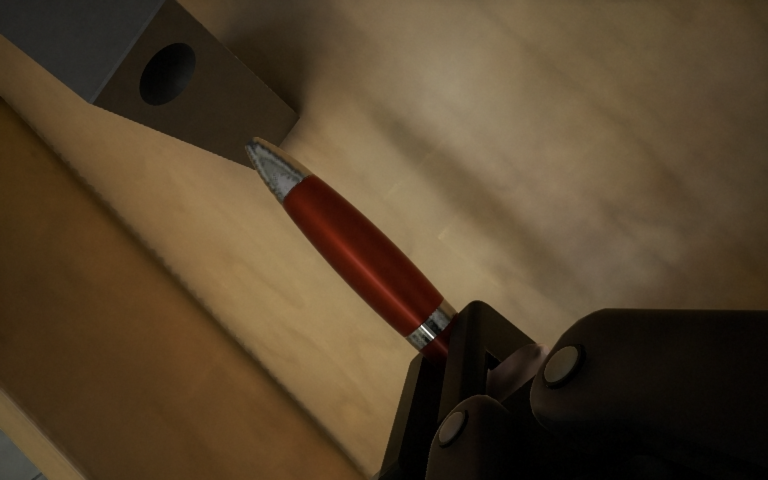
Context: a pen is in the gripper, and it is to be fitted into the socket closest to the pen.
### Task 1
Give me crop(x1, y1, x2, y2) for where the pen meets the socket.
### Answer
crop(60, 0, 440, 380)
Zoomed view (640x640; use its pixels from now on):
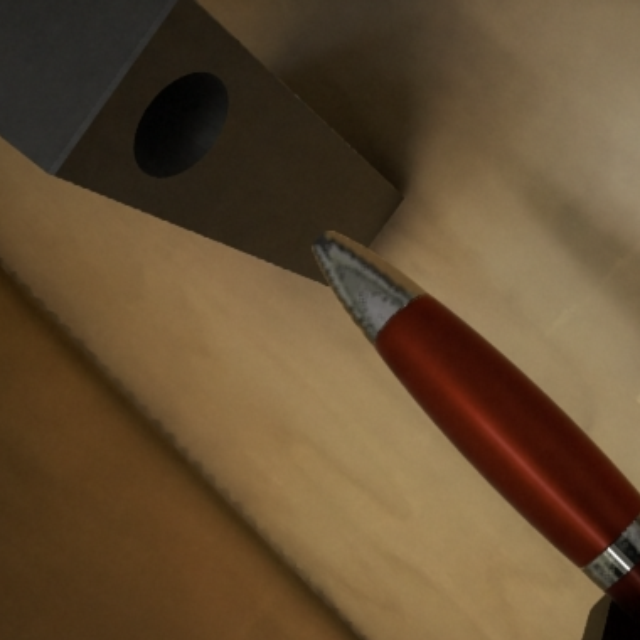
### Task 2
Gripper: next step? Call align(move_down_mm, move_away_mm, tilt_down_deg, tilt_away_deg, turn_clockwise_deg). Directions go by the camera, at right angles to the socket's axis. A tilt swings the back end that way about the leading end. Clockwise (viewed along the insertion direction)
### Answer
align(-0.6, -4.1, -8, 0, 0)
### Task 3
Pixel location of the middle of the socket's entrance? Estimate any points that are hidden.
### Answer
(183, 126)
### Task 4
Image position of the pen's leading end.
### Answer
(322, 239)
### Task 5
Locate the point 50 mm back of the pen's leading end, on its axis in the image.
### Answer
(594, 520)
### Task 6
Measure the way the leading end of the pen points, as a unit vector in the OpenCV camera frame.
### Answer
[-0.70, -0.71, 0.08]
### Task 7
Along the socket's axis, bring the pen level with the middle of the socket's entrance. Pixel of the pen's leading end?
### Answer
(195, 142)
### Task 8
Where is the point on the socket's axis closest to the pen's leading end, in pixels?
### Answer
(314, 227)
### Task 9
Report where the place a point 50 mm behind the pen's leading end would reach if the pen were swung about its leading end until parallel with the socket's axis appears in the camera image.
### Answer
(631, 478)
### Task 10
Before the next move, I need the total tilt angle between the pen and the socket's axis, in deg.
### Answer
8°
